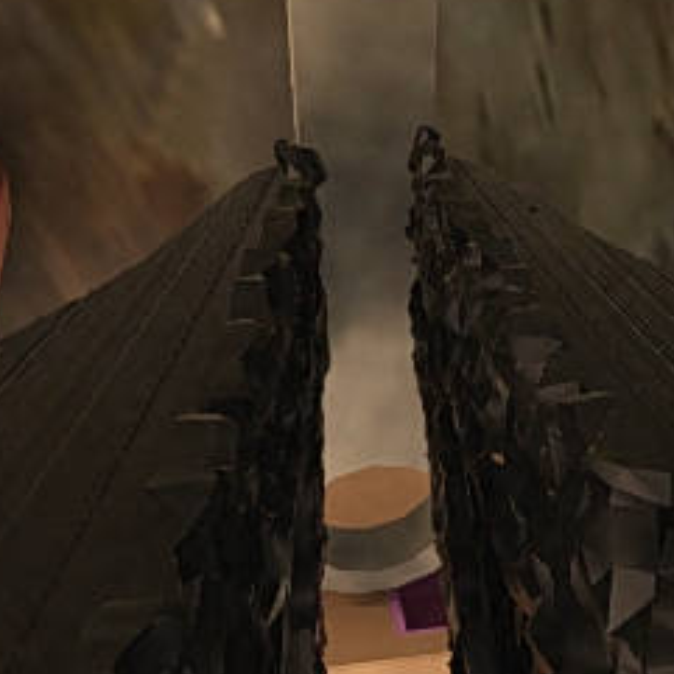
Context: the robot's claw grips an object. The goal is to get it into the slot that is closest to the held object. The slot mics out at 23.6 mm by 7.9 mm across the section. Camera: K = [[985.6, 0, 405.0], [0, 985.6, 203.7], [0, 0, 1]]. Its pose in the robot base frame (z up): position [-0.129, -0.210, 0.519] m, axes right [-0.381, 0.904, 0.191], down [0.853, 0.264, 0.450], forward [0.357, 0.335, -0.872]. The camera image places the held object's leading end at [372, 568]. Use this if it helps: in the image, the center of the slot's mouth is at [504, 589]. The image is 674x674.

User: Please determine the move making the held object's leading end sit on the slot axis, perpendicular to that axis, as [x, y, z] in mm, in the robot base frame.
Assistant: [-4.8, 13.7, 2.4]
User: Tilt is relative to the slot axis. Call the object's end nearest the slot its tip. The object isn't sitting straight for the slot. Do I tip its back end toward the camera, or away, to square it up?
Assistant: Away
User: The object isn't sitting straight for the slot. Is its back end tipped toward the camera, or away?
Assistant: Toward
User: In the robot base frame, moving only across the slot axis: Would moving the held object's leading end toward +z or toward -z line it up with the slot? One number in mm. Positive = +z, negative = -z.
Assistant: 2.4
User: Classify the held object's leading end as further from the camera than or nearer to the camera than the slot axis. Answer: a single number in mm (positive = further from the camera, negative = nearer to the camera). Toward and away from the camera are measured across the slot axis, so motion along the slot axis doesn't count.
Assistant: -2.1
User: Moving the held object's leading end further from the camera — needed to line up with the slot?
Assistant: yes
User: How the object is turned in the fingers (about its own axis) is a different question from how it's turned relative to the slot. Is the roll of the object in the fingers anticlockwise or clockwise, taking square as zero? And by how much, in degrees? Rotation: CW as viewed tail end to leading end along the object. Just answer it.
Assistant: anticlockwise, 6°
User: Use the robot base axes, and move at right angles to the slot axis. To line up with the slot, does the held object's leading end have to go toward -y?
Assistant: no
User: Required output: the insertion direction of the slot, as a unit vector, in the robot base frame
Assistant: [0.94, 0.33, 0.00]
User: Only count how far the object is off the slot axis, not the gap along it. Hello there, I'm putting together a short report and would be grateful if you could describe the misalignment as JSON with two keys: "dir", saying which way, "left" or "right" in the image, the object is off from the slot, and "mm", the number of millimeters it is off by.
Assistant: {"dir": "left", "mm": 14.6}
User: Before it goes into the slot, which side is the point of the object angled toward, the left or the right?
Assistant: It's angled toward the right.
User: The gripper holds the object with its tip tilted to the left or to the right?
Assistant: The tip is tilted to the right.
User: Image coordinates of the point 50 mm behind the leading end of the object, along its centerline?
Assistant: [365, 163]
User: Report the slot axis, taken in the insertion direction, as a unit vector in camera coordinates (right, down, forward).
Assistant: [-0.06, 0.89, 0.45]
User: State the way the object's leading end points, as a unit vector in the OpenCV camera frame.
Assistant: [-0.01, 0.85, 0.52]
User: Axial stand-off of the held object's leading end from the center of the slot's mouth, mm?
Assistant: 2.7 mm
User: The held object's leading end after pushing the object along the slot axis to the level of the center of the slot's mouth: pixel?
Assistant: [371, 586]
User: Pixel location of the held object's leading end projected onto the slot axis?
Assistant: [507, 571]
